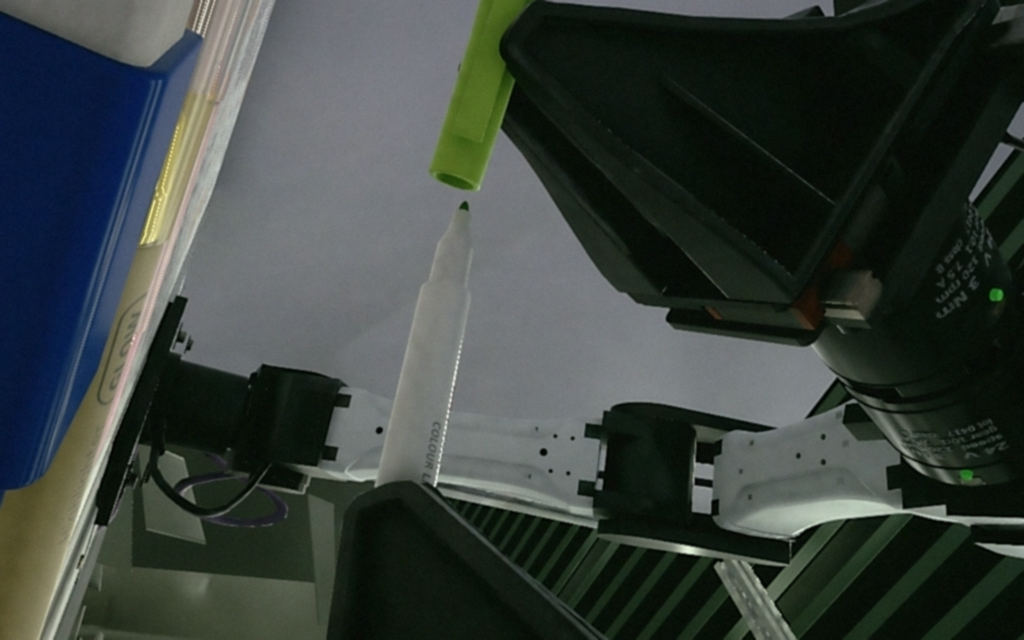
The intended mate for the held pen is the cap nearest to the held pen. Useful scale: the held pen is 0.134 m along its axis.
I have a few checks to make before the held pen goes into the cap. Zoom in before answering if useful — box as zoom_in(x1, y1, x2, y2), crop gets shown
zoom_in(370, 120, 550, 300)
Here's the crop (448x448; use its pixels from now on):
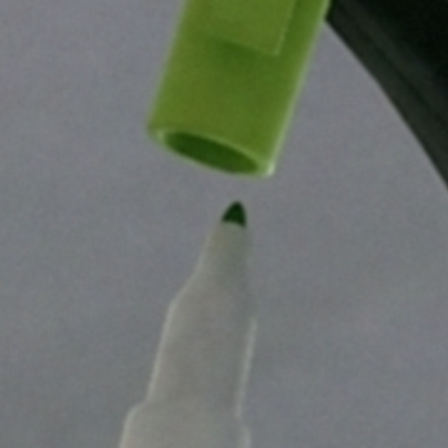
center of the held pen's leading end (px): (238, 202)
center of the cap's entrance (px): (209, 151)
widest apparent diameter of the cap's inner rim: 102 px
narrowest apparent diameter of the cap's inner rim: 23 px
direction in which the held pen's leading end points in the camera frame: [0.13, -0.86, 0.49]
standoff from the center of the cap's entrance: 1.9 mm
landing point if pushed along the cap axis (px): (244, 181)

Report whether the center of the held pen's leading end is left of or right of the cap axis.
right

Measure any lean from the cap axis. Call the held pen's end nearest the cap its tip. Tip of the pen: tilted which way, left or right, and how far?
4° to the left

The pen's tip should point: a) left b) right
b

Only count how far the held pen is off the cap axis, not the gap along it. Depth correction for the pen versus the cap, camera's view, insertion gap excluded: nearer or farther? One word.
nearer

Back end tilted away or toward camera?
toward
